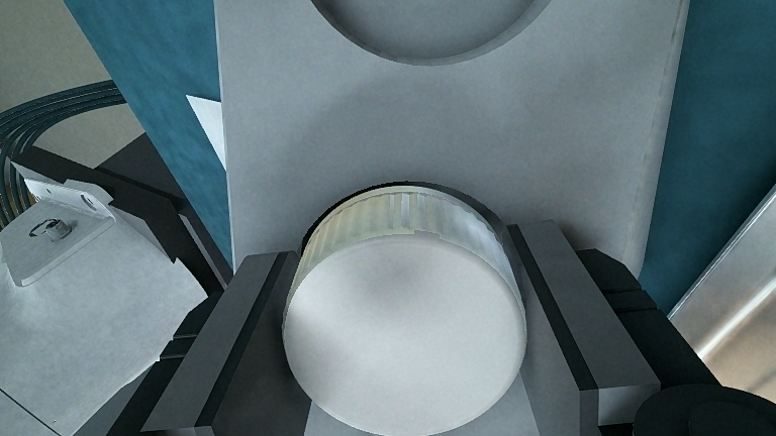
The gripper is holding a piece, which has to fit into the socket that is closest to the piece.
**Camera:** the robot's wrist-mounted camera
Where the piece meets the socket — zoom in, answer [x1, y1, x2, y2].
[250, 6, 680, 436]
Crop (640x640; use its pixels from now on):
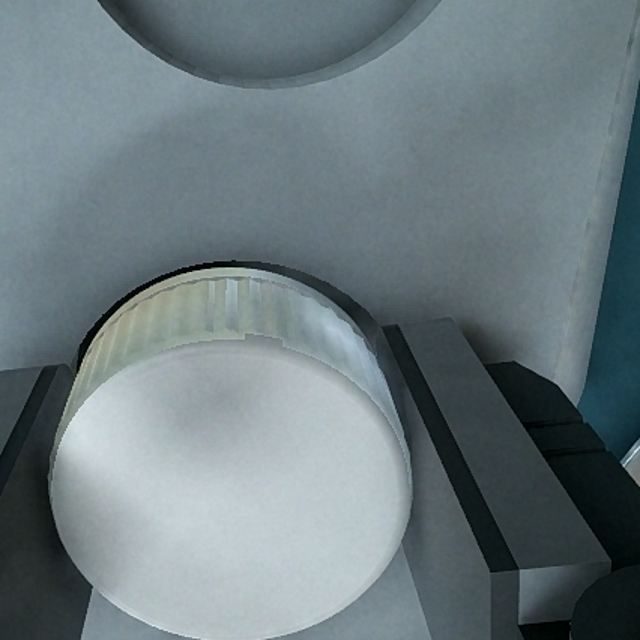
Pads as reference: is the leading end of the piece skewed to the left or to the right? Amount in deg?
0°
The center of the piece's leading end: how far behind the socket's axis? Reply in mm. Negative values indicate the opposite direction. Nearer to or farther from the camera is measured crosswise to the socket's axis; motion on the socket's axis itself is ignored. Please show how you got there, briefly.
Leading end at (229, 413), socket at (235, 427)
Gap along the axis ≈ 2.8 mm
Pushed straight in, it lands at (229, 401)
Its miss has a component of 26.5 px toward the viewer
Scale that way ≈ 8.07 px/mm
Offset = 26.5 / 8.07 = 3.3 mm
Answer: -3.3
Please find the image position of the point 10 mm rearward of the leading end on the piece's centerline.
(229, 465)
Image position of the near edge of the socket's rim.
(232, 260)
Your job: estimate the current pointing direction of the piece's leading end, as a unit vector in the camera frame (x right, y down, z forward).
[0.03, -0.37, 0.93]
